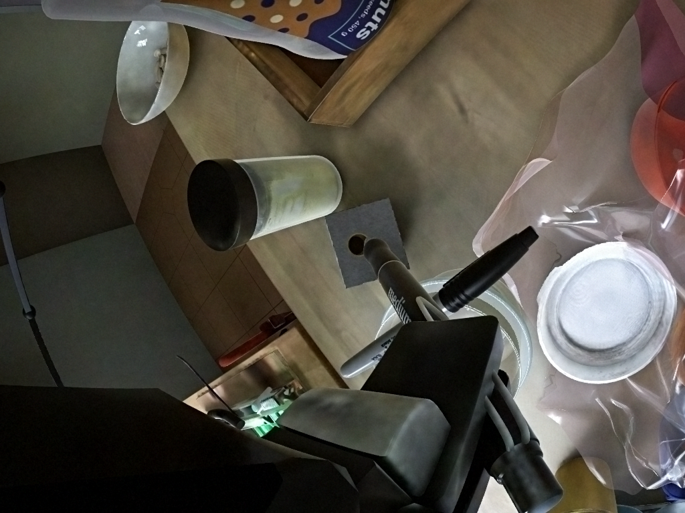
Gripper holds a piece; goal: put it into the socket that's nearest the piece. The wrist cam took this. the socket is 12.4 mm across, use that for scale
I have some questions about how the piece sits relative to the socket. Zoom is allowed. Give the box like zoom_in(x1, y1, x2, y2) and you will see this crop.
zoom_in(320, 200, 420, 300)
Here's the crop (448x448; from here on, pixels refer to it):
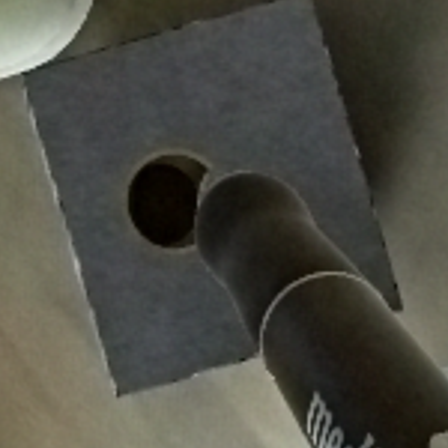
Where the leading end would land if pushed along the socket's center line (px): [193, 185]
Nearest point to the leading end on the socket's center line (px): [194, 197]
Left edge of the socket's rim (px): [127, 201]
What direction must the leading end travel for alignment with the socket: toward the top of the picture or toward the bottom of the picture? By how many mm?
Down, 2.1 mm
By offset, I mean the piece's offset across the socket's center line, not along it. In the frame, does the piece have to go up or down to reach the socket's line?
It has to go down in the frame.
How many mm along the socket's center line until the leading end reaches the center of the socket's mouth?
Unclear from nearly end-on: probably 21 to 41 mm. A side view would help.
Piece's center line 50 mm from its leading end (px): [319, 327]
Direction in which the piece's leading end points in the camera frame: [-0.10, -0.29, 0.95]
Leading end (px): [215, 179]
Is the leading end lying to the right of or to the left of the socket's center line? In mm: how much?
Right, 2.5 mm
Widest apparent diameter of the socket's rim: 94 px
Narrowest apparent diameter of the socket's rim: 93 px
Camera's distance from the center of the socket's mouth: 19.3 cm
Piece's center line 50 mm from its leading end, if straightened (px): [288, 158]
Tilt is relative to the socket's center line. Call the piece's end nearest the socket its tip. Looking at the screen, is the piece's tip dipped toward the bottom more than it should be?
No
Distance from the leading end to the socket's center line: 3.2 mm
